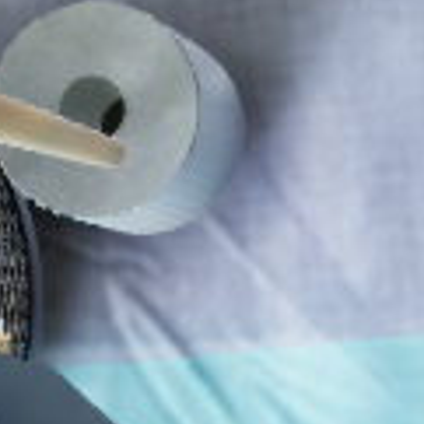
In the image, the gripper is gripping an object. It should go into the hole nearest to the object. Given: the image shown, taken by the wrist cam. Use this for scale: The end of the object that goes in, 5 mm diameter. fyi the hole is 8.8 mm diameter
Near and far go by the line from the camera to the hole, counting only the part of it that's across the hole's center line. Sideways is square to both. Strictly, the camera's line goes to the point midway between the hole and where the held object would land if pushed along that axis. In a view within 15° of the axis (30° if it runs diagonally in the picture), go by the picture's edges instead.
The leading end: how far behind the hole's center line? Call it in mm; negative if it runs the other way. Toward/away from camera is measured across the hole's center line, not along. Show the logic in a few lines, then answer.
Leading end at (114, 154), hole at (92, 109)
Gap along the axis ≈ 4.9 mm
Pushed straight in, it lands at (123, 157)
Its miss has a component of 47.7 px toward the viewer
Scale that way ≈ 7.44 px/mm
Offset = 47.7 / 7.44 = 6.4 mm
Answer: -6.4
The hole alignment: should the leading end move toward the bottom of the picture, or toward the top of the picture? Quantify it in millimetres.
Up, 4.2 mm
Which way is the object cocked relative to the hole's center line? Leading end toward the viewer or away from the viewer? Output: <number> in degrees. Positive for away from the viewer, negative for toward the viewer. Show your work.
If it were straight, the object would be seen about 15° from end-on
It's seen about 26° from end-on
Its rear end leans 26 - 15 = 11° away from the viewer, so its leading end points toward the viewer
Answer: -11
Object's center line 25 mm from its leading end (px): (25, 126)
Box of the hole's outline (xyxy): [59, 75, 125, 143]
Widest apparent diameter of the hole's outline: 68 px
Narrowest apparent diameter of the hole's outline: 65 px
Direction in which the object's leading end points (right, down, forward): [0.43, 0.13, 0.89]
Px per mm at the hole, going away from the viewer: 7.4
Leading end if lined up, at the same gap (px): (82, 105)
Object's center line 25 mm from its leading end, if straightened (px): (62, 134)
